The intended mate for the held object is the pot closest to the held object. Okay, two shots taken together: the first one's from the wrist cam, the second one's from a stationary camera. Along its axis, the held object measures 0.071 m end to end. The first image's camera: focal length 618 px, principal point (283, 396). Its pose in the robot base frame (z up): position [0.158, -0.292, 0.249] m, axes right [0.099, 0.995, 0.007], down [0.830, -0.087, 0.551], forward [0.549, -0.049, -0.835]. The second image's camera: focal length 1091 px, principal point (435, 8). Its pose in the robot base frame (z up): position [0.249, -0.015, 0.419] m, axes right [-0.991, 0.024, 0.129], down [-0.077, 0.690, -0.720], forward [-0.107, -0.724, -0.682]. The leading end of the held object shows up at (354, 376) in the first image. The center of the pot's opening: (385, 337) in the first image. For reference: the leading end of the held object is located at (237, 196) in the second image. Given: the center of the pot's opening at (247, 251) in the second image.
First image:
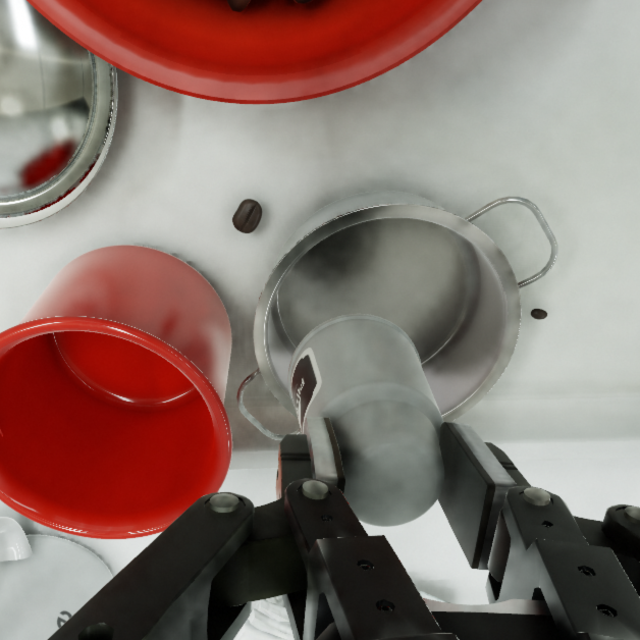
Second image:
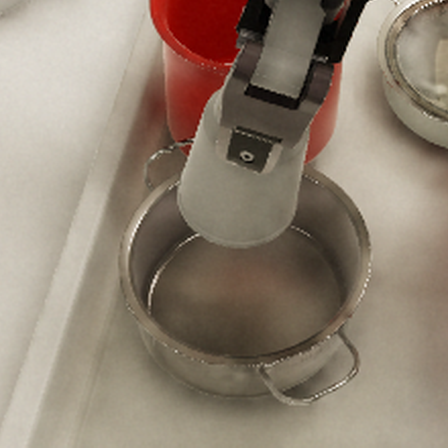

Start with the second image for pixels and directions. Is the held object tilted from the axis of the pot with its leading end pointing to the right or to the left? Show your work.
Leading end at (237, 196)
10 mm back along its center line: (241, 182)
If it were straight, that would be at (237, 180)
The difference has a component of 3.7 px to the right
At about 2.62 px/mm, that's 3.7 / 2.62 = 1.4 mm
Its rear end leans asin(1.4 / 10) = 8° that way, so its leading end points to the left
So: Left
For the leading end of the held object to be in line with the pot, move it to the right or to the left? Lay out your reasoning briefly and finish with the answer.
Leading end at (237, 196), pot at (247, 251)
Gap along the axis ≈ 17.0 mm
Pushed straight in, it lands at (237, 221)
Its miss has a component of 10.5 px to the left
Scale that way ≈ 2.53 px/mm
Offset = 10.5 / 2.53 = 4.2 mm
So: Right
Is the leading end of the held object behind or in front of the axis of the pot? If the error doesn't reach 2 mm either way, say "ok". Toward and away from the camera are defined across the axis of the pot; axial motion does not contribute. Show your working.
The second image: leading end at (237, 196), pot at (247, 251)
The first image: leading end at (354, 376), pot at (385, 337)
Let g be the gap along the axis, d the offset away from the second image's camera, and s the offset to the right in the second image
s ≈ -4.2 mm
In the second image it looks 21.2 mm out along the axis: 0.55 g + 0.83 d + 0.01 s = 21.2
In the first image it looks -14.6 mm across the axis (right is positive): -0.99 d + 0.16 s = -14.6
Solving: g = 17.4 mm, d = 14.1 mm
So: Behind
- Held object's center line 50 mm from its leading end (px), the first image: (377, 446)
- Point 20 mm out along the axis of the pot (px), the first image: (394, 364)
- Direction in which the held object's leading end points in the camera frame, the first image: [-0.03, -0.42, 0.91]
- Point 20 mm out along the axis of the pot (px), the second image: (248, 221)
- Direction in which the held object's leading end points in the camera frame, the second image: [-0.27, 0.67, 0.69]
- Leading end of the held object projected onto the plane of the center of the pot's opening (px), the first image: (349, 353)
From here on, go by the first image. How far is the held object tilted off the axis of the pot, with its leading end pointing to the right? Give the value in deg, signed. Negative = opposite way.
-4
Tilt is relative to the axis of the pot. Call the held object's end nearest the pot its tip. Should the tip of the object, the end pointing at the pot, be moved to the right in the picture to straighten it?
Yes
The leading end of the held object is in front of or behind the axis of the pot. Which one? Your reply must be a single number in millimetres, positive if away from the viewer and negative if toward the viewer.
2.8
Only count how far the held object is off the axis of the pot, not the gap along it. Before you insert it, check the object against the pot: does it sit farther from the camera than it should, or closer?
Farther
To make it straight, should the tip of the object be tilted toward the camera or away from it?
The tip should be tilted 8° toward the camera.
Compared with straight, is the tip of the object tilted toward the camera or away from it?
The tip is tilted 8° away from the camera.
